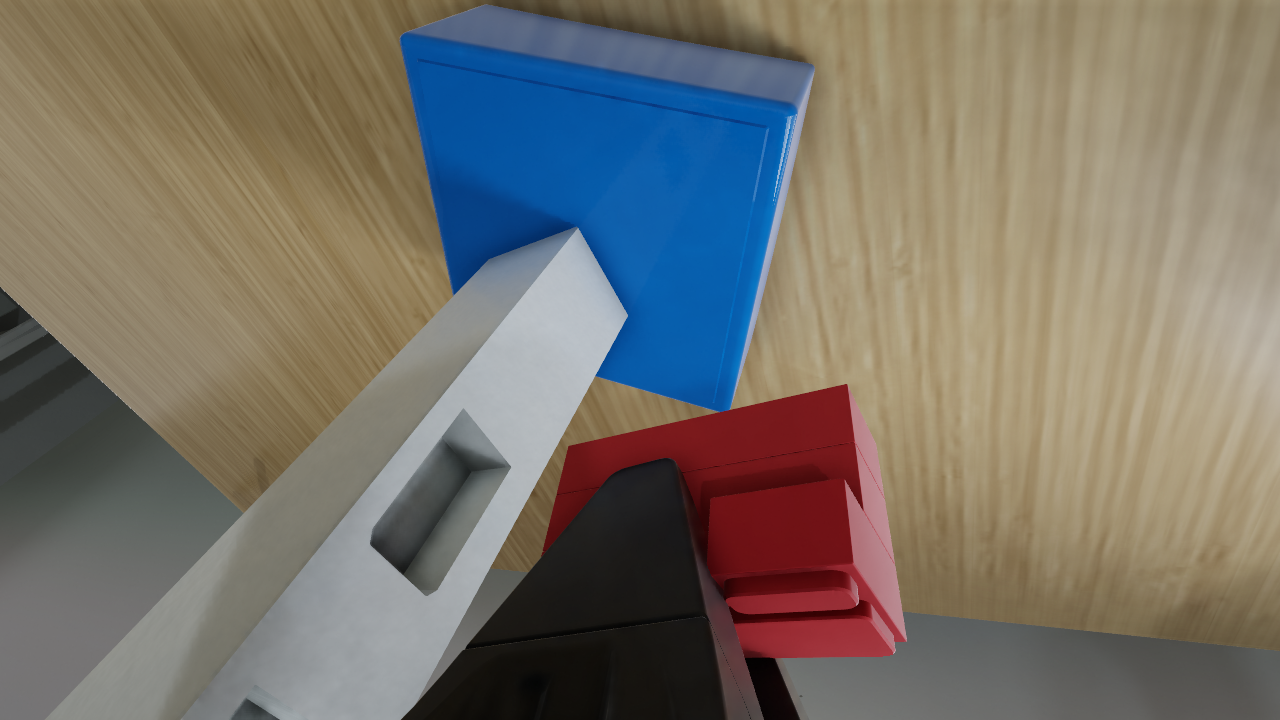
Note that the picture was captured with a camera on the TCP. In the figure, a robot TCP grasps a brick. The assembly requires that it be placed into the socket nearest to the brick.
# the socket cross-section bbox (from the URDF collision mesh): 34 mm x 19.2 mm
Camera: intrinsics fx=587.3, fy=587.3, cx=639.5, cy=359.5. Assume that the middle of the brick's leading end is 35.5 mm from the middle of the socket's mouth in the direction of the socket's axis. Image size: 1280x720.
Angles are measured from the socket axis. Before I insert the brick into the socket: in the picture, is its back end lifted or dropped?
Lifted
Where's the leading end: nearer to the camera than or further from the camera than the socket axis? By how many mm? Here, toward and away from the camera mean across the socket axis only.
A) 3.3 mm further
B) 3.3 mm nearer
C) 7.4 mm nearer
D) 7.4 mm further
B
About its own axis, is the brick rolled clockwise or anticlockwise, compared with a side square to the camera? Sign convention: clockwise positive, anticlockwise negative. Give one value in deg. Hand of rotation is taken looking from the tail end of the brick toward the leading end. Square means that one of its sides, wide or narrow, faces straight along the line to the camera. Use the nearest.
28
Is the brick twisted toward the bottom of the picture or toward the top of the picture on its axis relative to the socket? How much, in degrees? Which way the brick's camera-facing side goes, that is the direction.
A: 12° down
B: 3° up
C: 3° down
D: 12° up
A
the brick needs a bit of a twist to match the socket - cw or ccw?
cw
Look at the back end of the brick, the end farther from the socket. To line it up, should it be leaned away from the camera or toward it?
Toward it
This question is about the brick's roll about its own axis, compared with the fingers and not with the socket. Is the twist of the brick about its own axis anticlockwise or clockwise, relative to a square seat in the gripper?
Anticlockwise
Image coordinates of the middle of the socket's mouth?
(448, 498)
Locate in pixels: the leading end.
(576, 548)
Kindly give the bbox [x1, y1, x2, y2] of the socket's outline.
[364, 407, 511, 600]
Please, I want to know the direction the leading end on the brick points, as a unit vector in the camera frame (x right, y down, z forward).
[-0.86, 0.25, 0.45]
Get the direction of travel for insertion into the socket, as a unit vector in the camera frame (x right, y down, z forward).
[-0.85, 0.18, 0.50]
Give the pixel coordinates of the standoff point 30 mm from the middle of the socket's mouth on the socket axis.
(561, 487)
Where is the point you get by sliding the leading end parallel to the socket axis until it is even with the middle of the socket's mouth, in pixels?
(433, 552)
